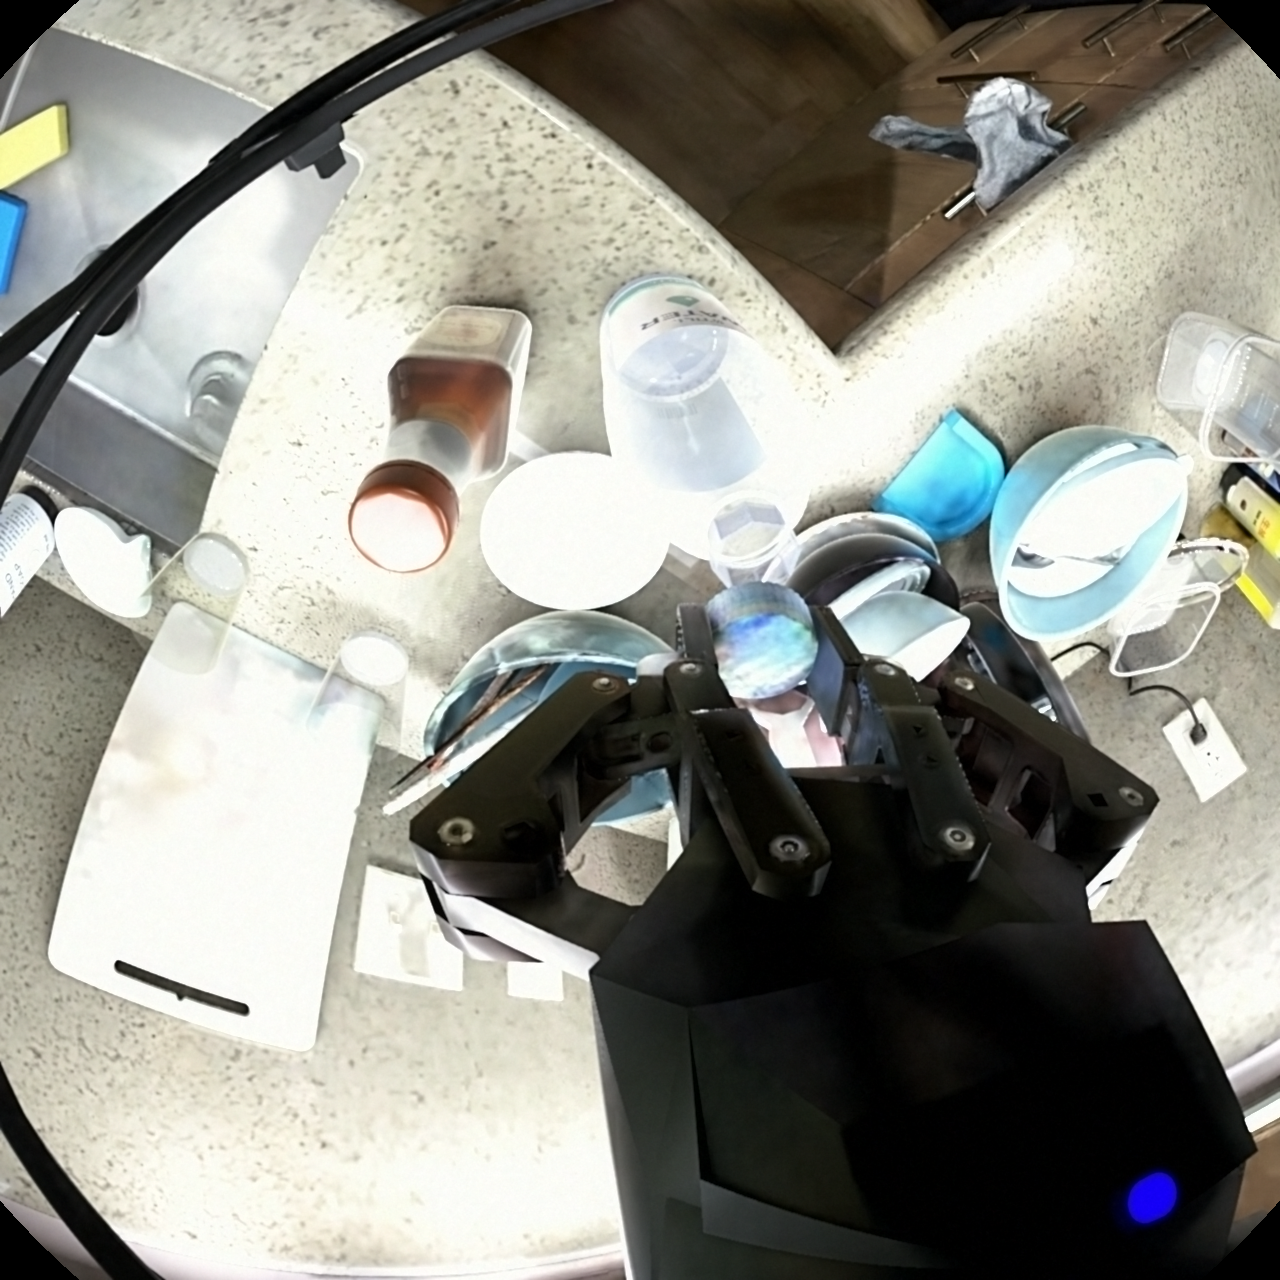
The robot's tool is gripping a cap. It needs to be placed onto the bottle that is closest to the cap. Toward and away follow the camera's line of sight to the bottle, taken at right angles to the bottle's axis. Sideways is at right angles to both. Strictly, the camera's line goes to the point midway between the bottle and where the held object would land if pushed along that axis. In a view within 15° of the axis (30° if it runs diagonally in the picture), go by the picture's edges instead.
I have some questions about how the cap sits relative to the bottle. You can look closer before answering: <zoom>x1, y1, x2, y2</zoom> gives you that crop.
<zoom>570, 480, 830, 740</zoom>
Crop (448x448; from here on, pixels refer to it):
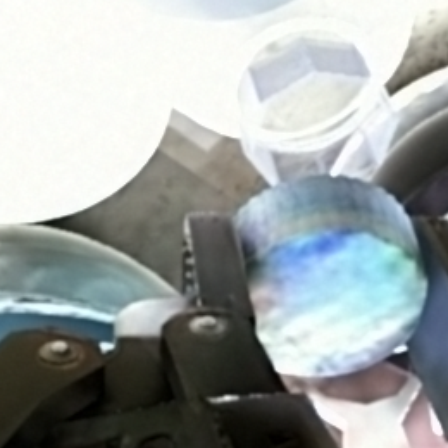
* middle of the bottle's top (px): [322, 135]
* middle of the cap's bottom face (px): [317, 251]
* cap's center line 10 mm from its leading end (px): [325, 292]
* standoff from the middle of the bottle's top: 17 mm
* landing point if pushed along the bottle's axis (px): [296, 187]
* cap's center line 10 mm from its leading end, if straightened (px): [330, 295]
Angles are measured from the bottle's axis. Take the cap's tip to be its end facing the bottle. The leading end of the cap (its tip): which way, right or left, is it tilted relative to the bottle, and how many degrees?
Right, 4°
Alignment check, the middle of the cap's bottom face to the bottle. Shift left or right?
right
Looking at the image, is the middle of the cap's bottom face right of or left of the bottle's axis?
left
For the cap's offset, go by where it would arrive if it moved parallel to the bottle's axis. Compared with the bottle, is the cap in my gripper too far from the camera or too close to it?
It's too far from the camera.
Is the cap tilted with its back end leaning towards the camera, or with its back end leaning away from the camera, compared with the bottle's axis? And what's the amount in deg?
6° towards
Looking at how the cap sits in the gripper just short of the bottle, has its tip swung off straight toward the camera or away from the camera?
Its tip has swung 6° away from the camera.
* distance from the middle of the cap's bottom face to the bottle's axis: 12 mm
